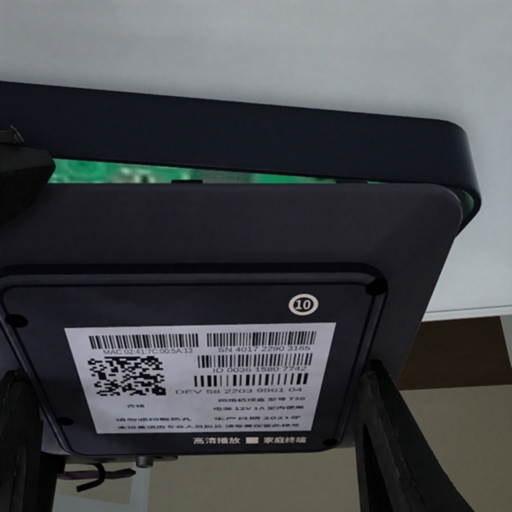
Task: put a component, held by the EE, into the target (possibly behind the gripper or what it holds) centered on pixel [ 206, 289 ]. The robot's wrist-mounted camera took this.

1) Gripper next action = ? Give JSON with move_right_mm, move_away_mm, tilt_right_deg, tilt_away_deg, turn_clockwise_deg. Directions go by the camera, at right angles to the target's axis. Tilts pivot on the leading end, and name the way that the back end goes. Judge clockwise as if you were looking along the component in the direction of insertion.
{"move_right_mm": 1.2, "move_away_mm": 1.5, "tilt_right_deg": 0, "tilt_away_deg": 16, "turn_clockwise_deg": 5}

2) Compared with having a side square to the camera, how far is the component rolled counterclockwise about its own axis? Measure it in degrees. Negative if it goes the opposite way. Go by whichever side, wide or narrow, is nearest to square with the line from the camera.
+3.8

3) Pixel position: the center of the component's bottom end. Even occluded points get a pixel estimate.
(199, 342)

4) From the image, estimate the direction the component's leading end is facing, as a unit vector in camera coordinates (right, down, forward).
[-0.04, -0.72, 0.70]

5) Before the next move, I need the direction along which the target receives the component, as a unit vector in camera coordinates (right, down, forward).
[-0.01, -0.88, 0.47]

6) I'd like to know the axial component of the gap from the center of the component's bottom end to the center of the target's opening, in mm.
15.7 mm

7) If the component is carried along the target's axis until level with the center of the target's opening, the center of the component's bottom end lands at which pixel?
(202, 286)
